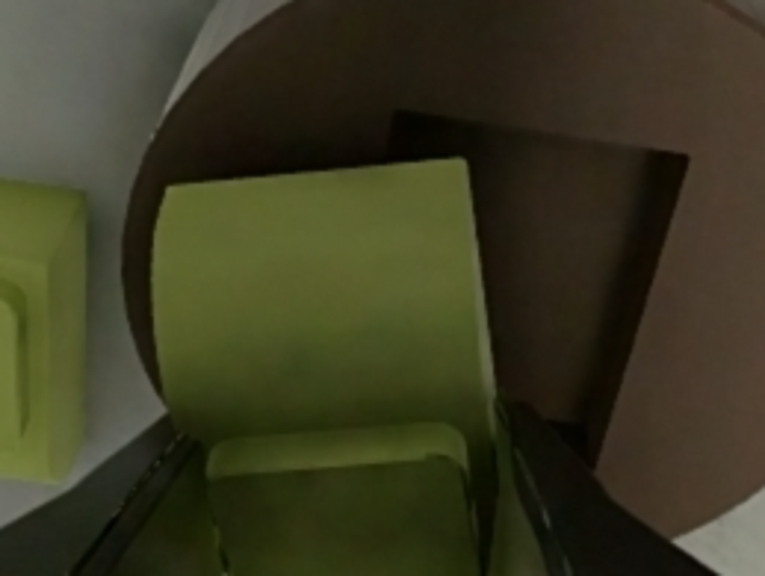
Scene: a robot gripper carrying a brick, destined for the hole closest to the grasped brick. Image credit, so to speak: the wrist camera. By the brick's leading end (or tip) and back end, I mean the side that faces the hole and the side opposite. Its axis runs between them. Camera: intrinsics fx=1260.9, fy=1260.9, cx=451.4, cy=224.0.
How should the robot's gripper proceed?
Tilt the brick's back end 4° toward the camera, pivoting on its leading end. Roll it 16° clockwise, as seen from its back end. Move the brick 17.3 mm right and 2.5 mm toward the camera. Then slide it straight in.
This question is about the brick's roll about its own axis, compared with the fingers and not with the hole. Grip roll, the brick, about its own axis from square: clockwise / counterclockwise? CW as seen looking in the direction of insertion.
Counterclockwise
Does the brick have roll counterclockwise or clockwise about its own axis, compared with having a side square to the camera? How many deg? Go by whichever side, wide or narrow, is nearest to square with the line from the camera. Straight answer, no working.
Counterclockwise, 13°
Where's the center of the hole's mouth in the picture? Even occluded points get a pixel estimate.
[501, 312]
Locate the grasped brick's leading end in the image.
[351, 340]
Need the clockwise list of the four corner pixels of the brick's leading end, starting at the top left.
[165, 185], [466, 155], [506, 470], [258, 490]
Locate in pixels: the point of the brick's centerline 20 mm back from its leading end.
[339, 470]
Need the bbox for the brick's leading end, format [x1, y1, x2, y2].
[165, 155, 506, 490]
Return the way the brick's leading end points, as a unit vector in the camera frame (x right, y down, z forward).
[0.00, -0.60, 0.80]
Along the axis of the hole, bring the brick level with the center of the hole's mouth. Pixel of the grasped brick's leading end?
[353, 321]
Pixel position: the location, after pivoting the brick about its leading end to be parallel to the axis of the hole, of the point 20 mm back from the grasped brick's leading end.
[334, 460]
